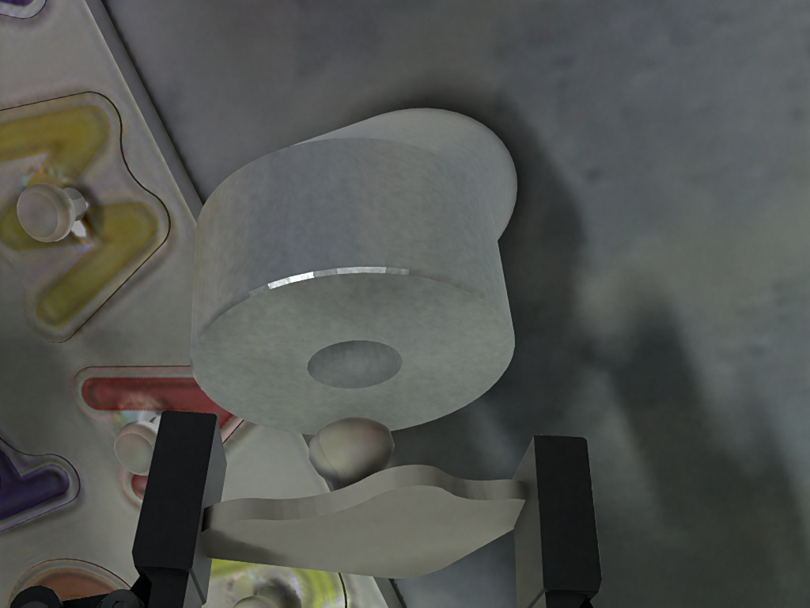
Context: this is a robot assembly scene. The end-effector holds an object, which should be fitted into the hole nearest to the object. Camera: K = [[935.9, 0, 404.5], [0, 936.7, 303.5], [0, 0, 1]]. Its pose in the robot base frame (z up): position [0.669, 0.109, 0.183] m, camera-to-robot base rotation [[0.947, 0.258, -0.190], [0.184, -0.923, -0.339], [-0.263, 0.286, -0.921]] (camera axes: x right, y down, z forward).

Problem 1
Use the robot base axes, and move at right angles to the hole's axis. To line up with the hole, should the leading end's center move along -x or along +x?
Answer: +x

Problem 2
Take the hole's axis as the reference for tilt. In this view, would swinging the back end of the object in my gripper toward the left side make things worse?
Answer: No

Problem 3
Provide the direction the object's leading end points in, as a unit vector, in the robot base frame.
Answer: [-0.49, 0.52, -0.70]

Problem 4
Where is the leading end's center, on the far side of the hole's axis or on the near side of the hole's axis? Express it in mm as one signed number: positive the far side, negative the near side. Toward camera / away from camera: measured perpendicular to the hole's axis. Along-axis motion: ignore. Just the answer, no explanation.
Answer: -3.8

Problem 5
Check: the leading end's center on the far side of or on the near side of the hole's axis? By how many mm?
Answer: Near side, 3.8 mm

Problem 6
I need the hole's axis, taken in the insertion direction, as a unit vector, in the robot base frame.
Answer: [-0.40, 0.56, -0.72]

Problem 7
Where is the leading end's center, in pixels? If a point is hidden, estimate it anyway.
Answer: (347, 427)

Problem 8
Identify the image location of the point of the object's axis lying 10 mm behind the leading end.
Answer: (358, 489)

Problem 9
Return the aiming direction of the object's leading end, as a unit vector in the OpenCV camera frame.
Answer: [-0.18, -0.80, 0.57]

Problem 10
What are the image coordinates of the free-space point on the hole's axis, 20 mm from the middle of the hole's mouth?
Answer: (363, 483)

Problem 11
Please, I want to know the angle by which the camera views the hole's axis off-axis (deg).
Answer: 60°

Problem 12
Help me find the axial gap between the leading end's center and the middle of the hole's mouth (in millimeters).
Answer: 12.7 mm

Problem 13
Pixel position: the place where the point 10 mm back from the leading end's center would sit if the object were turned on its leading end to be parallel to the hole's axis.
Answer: (351, 491)

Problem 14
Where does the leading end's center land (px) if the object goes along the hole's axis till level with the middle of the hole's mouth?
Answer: (343, 353)
